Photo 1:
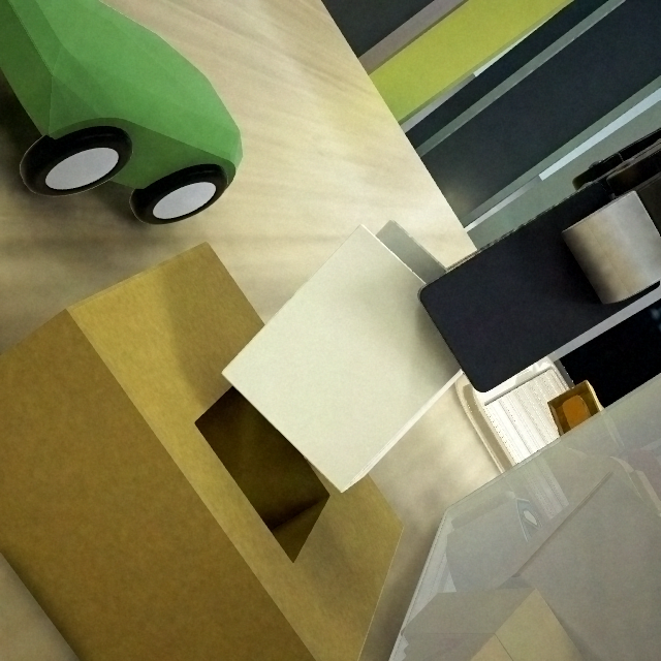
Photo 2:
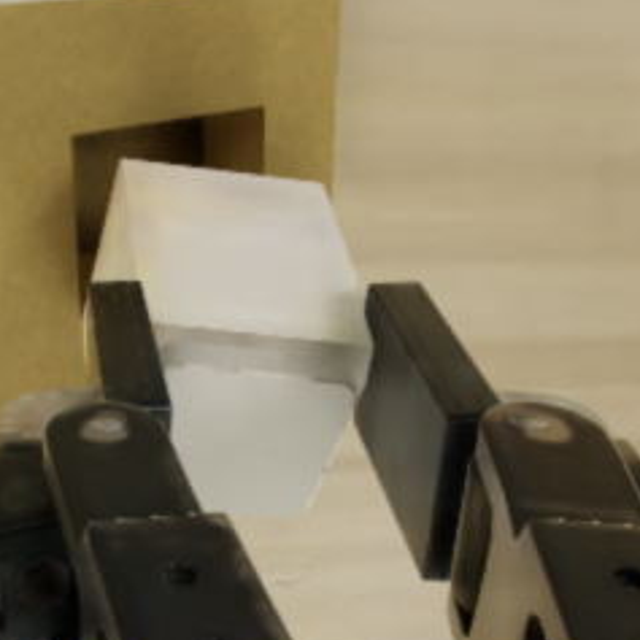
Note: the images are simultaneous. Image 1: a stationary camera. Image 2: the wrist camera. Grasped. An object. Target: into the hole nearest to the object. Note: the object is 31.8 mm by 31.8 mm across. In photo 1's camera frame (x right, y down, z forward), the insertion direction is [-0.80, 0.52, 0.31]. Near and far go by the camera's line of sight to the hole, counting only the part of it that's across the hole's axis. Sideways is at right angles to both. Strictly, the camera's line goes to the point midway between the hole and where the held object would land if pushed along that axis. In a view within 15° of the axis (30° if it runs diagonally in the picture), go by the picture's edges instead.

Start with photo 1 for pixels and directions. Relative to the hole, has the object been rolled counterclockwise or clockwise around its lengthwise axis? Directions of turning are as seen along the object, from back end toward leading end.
Clockwise
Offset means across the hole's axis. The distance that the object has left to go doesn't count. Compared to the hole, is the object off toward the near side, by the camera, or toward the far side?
Toward the near side, 1.2 mm.
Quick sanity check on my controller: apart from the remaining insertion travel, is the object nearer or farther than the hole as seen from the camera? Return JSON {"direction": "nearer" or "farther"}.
{"direction": "nearer"}
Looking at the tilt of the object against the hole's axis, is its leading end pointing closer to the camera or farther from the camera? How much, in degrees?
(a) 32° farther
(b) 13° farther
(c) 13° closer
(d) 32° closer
c
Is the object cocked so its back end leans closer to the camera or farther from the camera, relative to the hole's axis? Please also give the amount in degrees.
Farther, 13°
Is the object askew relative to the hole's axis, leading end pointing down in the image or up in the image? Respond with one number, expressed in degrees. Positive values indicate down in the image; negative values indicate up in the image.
15
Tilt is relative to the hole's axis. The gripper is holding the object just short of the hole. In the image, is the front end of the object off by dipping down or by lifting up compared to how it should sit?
down
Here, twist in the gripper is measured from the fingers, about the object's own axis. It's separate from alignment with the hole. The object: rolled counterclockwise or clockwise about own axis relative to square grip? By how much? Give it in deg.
Clockwise, 10°
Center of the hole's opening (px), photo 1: [267, 462]
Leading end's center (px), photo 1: [296, 428]
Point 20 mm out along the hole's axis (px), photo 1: [346, 414]
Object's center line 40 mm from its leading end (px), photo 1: [434, 282]
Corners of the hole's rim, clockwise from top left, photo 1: [193, 422], [245, 373], [330, 495], [293, 563]
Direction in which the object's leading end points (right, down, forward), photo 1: [-0.68, 0.73, 0.07]
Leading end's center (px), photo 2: [197, 253]
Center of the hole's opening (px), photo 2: [170, 215]
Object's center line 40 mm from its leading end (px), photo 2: [233, 430]
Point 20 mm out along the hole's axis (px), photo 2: [218, 262]
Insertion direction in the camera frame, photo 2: [-0.25, -0.42, 0.87]
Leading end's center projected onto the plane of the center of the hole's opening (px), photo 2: [175, 230]
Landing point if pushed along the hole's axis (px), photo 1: [258, 451]
